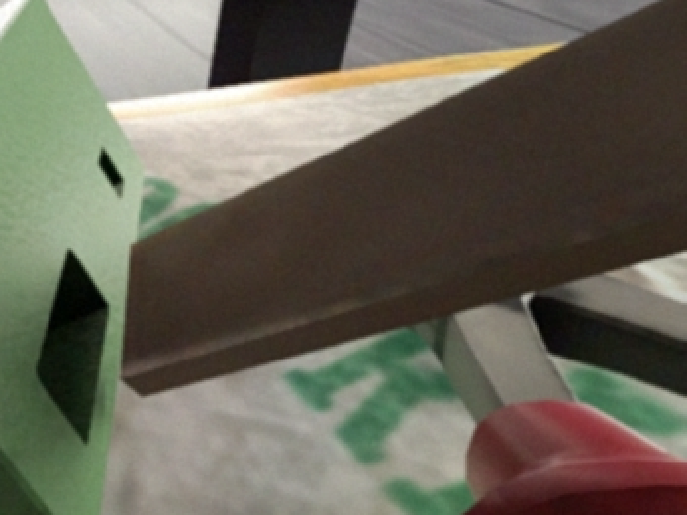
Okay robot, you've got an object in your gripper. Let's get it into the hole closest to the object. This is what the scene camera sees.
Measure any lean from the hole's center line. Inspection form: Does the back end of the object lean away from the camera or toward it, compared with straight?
The back end leans 11° toward the camera.
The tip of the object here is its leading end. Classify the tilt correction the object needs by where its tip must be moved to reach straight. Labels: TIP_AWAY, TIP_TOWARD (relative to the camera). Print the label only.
TIP_TOWARD
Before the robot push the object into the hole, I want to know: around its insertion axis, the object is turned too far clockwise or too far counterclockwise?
Too far counterclockwise
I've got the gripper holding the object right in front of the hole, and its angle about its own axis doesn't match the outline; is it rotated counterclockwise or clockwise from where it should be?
It's rotated 15° counterclockwise from where it should be.
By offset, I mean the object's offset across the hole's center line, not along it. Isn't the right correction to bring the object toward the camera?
Yes
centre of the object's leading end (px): (132,316)
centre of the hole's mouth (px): (77,335)
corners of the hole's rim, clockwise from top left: (69,244), (110,306), (87,447), (34,374)
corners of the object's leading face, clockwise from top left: (126,242), (149,263), (139,398), (113,378)
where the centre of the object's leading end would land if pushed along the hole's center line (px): (94,330)
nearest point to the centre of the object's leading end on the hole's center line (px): (116,320)
